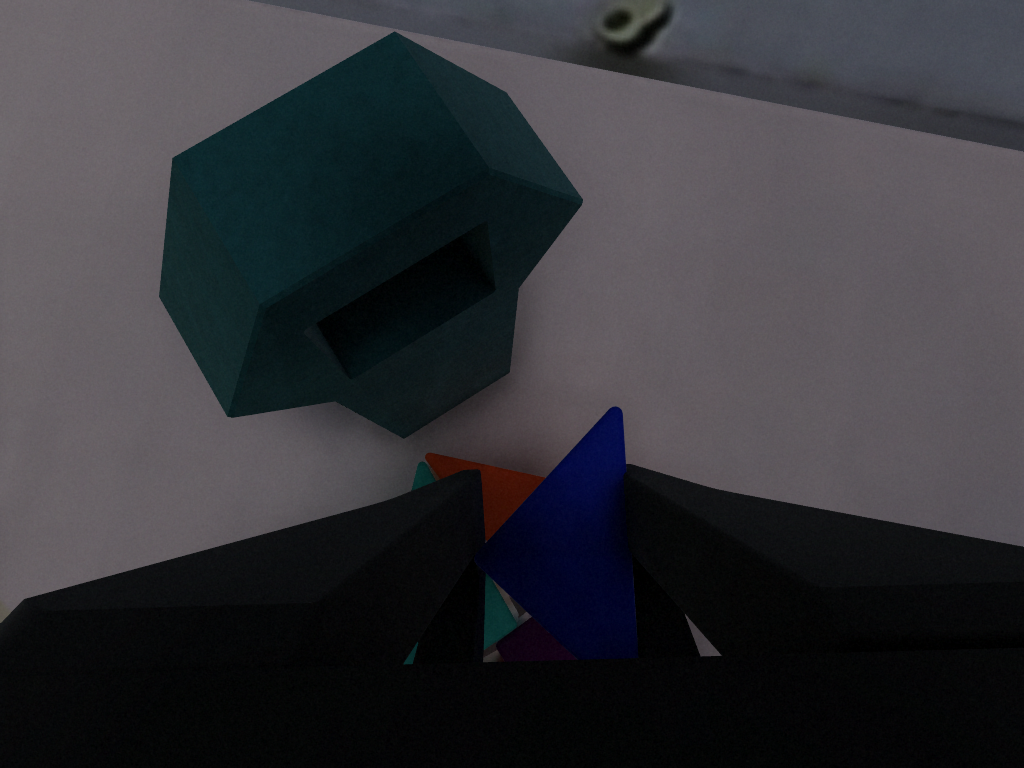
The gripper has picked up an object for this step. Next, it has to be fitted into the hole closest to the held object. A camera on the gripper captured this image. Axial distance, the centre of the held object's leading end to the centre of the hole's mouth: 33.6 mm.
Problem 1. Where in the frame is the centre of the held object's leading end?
(544, 490)
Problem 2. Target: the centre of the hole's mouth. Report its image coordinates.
(411, 308)
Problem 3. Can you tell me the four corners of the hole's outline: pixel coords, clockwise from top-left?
(302, 331), (487, 219), (495, 291), (351, 380)
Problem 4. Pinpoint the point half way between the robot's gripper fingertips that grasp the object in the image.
(548, 508)
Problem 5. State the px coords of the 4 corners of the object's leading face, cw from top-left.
(614, 402), (600, 438), (486, 563), (470, 558)
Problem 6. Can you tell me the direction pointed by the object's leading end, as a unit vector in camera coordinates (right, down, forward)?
[-0.73, -0.66, 0.19]
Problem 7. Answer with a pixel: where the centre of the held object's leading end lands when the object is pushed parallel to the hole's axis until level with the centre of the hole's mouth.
(424, 305)
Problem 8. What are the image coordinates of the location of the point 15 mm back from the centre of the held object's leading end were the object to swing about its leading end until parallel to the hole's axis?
(602, 580)
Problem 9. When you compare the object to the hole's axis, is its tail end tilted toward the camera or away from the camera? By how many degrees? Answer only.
Toward, 1 degree
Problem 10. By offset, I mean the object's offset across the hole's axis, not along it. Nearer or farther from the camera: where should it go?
nearer
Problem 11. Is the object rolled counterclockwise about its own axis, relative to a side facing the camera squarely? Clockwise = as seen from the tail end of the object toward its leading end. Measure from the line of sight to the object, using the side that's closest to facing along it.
No
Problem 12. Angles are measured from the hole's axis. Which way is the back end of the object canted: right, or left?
It's canted right.
